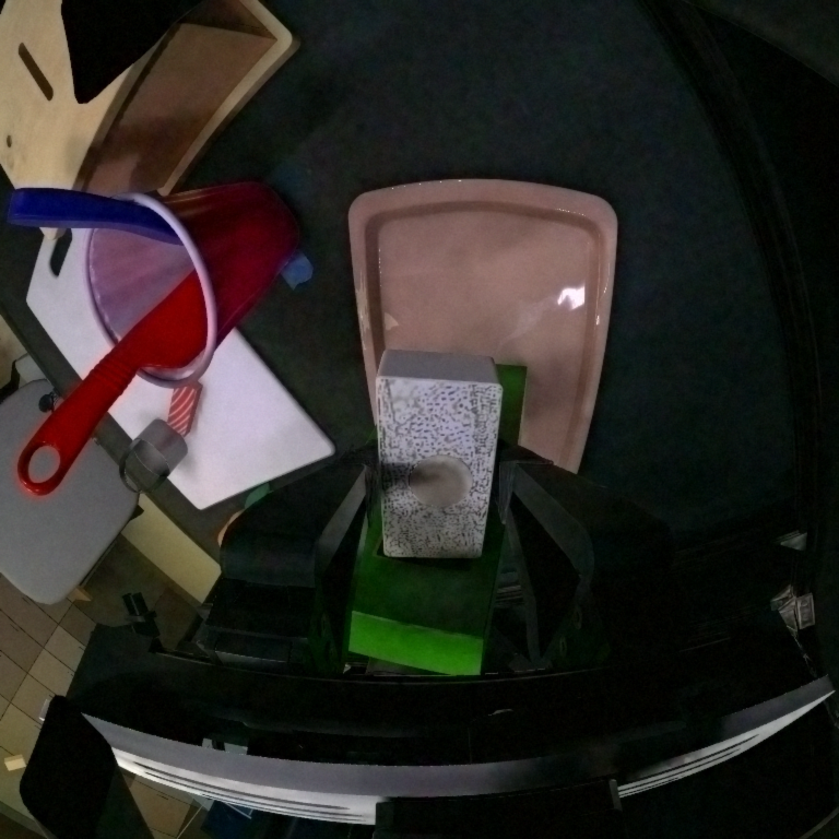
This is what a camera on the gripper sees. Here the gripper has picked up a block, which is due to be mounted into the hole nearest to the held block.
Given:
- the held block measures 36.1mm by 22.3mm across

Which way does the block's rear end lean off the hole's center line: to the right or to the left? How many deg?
right, 6°

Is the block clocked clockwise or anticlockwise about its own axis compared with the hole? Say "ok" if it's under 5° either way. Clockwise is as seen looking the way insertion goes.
anticlockwise

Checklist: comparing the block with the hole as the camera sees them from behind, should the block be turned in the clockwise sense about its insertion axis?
Yes

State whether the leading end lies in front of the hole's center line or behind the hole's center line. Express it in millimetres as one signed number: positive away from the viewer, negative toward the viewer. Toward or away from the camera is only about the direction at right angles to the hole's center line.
-0.7

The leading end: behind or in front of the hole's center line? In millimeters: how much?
in front, 0.7 mm

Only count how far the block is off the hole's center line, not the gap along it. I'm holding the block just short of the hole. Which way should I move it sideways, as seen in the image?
Left.

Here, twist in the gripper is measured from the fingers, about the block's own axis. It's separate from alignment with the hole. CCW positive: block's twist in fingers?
-2°

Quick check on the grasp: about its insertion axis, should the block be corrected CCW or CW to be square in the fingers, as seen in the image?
CCW

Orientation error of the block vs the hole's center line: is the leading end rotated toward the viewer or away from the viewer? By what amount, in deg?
toward, 7°

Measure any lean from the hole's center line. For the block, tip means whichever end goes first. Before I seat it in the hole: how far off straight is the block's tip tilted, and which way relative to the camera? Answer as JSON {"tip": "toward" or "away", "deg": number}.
{"tip": "toward", "deg": 7}
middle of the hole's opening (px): (428, 541)
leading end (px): (432, 537)
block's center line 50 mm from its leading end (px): (436, 428)
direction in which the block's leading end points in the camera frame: [-0.01, 0.86, 0.50]
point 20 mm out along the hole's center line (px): (425, 508)
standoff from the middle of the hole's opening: 2.9 mm
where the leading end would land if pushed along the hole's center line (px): (433, 542)
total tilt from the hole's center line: 9°
